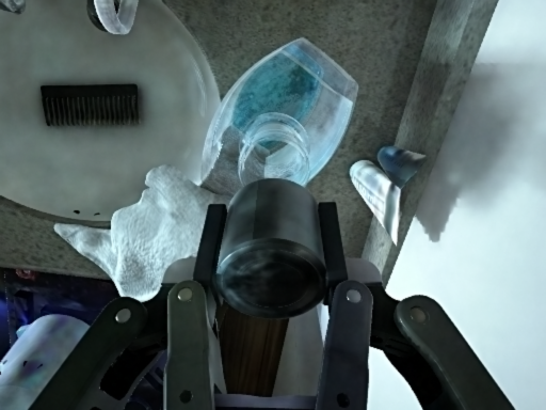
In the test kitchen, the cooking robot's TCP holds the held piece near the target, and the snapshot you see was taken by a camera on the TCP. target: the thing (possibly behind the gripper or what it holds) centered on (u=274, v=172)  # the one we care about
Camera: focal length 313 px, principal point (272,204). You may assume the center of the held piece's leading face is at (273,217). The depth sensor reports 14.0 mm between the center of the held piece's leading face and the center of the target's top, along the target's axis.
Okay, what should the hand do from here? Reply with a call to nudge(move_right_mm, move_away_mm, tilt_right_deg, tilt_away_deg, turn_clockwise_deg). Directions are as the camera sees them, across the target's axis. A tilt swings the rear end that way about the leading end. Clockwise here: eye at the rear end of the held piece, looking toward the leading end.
nudge(0.1, -17.1, 1, -8, 0)

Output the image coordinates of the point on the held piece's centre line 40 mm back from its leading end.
(271,282)

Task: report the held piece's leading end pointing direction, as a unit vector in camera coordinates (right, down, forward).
[0.02, -0.56, 0.83]

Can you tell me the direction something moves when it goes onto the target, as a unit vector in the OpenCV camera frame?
[0.01, -0.44, 0.90]

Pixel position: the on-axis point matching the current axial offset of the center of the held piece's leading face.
(274,182)

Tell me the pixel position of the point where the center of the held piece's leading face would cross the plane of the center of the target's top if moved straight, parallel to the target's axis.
(274,204)
